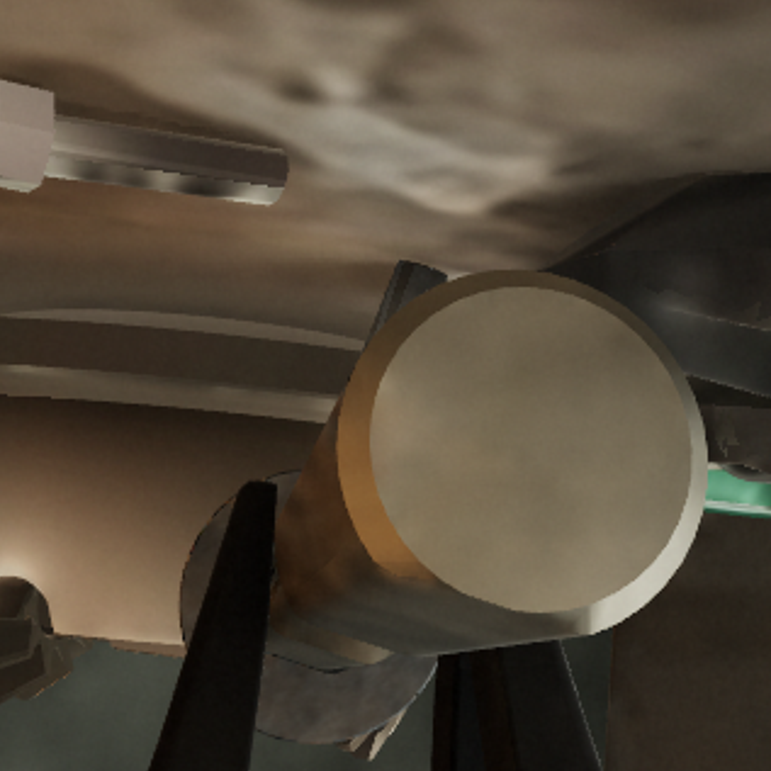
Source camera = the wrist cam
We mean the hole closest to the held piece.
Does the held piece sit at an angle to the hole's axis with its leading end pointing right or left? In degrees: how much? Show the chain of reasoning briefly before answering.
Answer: Leading end at (306, 606)
50 mm back along its center line: (346, 578)
If it were straight, that would be at (271, 631)
The difference has a component of 73.1 px right
At about 8.81 px/mm, that's 73.1 / 8.81 = 8.3 mm
Its back end leans asin(8.3 / 50) = 10° that way, so its leading end points left
Answer: left, 10 degrees
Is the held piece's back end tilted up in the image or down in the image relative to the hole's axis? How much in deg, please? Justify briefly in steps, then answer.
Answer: Leading end at (306, 606)
50 mm back along its center line: (346, 578)
If it were straight, that would be at (271, 631)
The difference has a component of 52.9 px up in the image
At about 8.94 px/mm, that's 52.9 / 8.94 = 5.9 mm
Its back end leans asin(5.9 / 50) = 7° that way, so its leading end points down in the image
Answer: up, 7 degrees
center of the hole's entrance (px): (314, 604)
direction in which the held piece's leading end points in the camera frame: [-0.13, 0.23, 0.96]
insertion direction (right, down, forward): [0.03, 0.11, 0.99]
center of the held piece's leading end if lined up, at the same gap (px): (309, 608)
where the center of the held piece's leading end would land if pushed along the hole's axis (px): (311, 602)
